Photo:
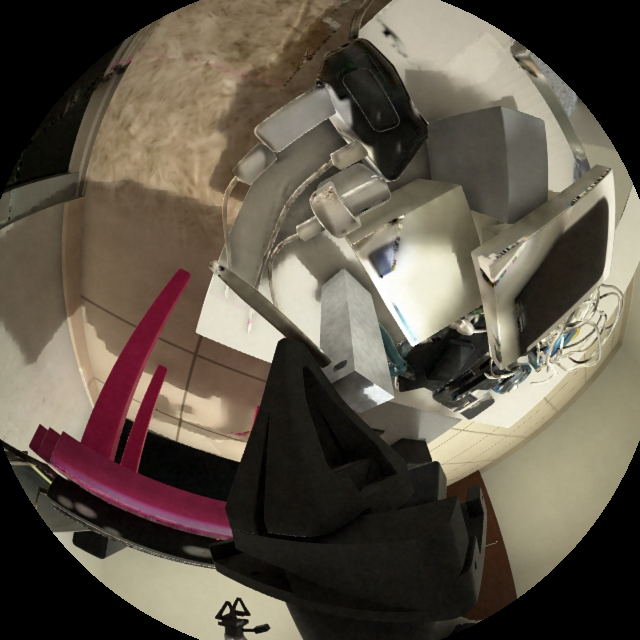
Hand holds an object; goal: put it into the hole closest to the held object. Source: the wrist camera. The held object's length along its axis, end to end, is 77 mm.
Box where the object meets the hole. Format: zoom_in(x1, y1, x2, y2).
zoom_in(270, 300, 370, 400)
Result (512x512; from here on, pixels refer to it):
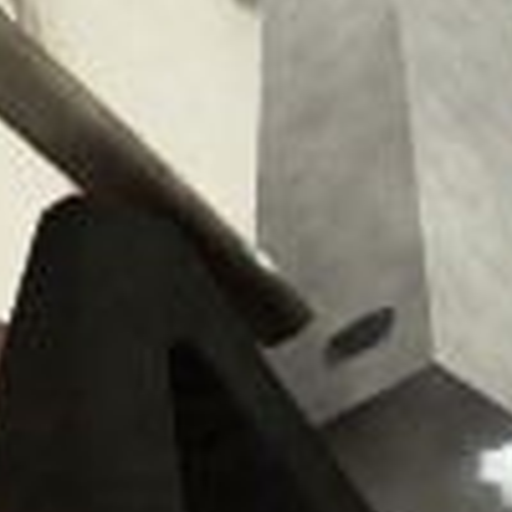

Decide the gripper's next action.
Tilt the object's back end 6° down in the image and 14° toward the camera, pivoting on its leading end. Move the object 3.1 mm up in the image and 5.7 mm toward the camera. Then slide it straight in.

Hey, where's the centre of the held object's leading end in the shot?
(297,334)

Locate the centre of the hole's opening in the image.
(358,337)

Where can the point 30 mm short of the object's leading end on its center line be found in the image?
(66,136)

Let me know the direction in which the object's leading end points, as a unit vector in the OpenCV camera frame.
[0.73, 0.66, 0.20]

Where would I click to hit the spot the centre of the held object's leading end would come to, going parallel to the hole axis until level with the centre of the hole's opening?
(312,344)
